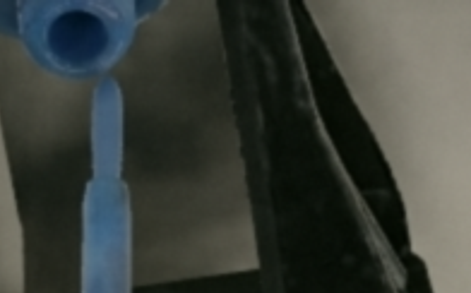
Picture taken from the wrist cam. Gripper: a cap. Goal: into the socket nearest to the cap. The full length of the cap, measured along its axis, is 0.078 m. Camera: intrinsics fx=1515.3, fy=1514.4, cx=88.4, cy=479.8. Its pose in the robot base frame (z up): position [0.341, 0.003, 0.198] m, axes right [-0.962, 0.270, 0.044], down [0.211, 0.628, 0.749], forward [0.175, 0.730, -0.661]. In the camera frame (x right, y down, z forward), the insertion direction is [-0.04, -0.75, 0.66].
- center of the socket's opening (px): (77, 38)
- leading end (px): (107, 80)
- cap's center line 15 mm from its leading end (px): (106, 199)
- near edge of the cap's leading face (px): (106, 72)
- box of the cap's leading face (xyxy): [94, 72, 120, 88]
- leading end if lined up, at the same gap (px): (78, 49)
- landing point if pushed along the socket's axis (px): (106, 68)

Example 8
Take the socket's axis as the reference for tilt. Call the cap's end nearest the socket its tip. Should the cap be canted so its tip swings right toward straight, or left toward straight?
Left

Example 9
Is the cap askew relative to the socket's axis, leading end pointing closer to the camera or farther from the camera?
closer

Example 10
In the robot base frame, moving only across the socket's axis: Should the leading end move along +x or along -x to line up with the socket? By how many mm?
1.9 mm +x

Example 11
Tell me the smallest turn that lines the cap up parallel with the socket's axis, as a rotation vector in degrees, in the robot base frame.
[18, -8, 0]

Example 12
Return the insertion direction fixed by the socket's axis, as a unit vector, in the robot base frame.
[0.00, 0.00, -1.00]

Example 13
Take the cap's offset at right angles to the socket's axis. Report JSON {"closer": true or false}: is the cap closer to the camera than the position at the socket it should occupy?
{"closer": false}

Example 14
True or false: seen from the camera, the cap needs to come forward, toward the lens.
True
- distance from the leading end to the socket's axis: 5.0 mm
